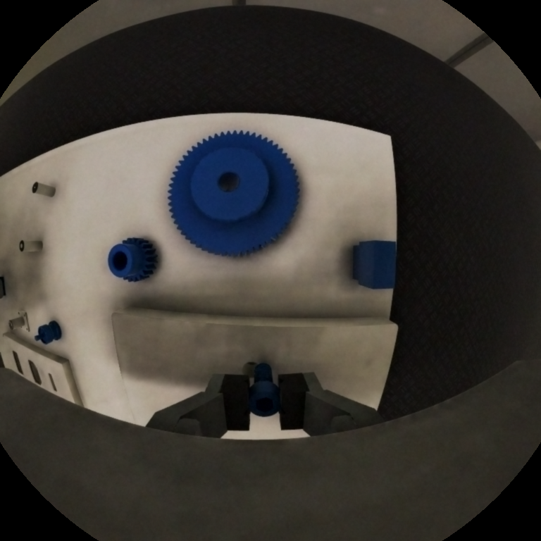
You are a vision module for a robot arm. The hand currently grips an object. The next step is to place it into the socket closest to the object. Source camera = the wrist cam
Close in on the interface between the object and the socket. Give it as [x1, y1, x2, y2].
[210, 310, 310, 410]
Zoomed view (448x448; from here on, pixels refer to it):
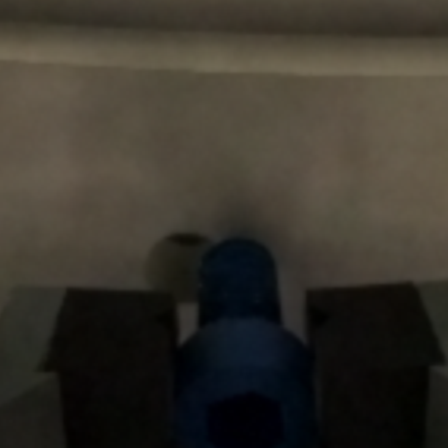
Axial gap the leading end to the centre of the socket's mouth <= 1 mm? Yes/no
yes
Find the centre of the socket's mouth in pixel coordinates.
(186, 269)
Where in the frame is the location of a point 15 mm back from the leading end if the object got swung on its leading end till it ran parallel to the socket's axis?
(240, 346)
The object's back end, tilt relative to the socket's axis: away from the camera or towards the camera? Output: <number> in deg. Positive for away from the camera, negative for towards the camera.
-1
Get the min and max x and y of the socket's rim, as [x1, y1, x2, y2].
[145, 234, 227, 303]
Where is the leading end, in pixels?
(237, 268)
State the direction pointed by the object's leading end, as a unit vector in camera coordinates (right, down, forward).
[-0.05, -0.06, 1.00]
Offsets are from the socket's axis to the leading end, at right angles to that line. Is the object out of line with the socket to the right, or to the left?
right
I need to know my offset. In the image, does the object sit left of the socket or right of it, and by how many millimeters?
Right of it, 5.4 mm
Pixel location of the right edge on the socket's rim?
(227, 270)
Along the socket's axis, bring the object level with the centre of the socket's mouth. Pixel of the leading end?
(237, 265)
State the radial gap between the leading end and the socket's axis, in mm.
5.5
